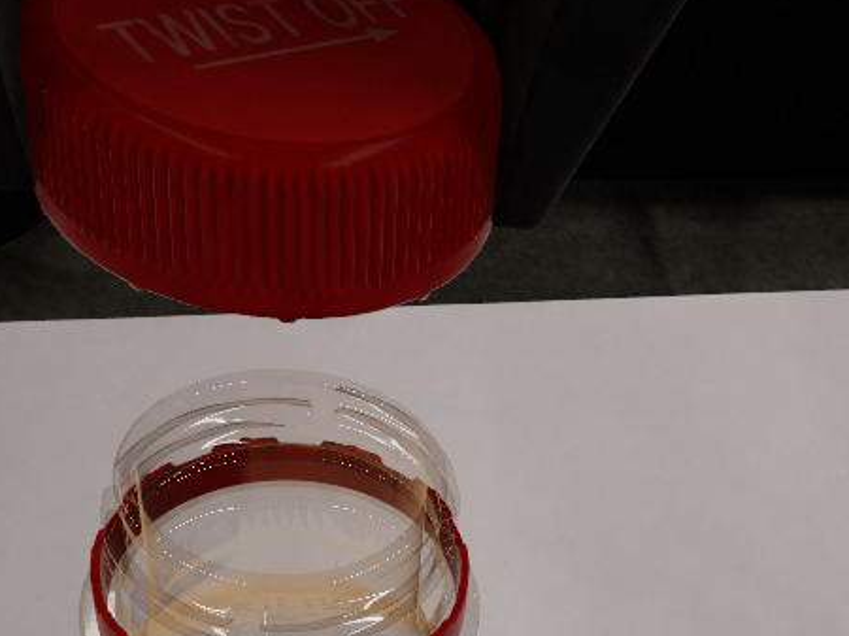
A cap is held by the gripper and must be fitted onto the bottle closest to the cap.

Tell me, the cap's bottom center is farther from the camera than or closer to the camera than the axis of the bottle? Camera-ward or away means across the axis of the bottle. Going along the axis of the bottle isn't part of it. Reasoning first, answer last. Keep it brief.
Bottom at (275, 185), bottle at (287, 469)
Gap along the axis ≈ 24.7 mm
Pushed straight on, it lands at (280, 431)
Its miss has a component of 38.4 px farther from the camera
Scale that way ≈ 8.75 px/mm
Offset = 38.4 / 8.75 = 4.4 mm
Answer: Farther
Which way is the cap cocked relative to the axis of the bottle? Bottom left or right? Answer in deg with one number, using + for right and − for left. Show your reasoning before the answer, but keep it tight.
Bottom at (275, 185)
10 mm back along its center line: (274, 61)
If it were straight, that would be at (273, 60)
The difference has a component of 1.5 px right
At about 16.59 px/mm, that's 1.5 / 16.59 = 0.1 mm
Its rear end leans asin(0.1 / 10) = 1° that way, so its bottom points left
Answer: -1
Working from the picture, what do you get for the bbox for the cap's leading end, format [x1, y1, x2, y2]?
[32, 65, 491, 325]
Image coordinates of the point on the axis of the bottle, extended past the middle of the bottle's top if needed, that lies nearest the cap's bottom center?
(282, 224)
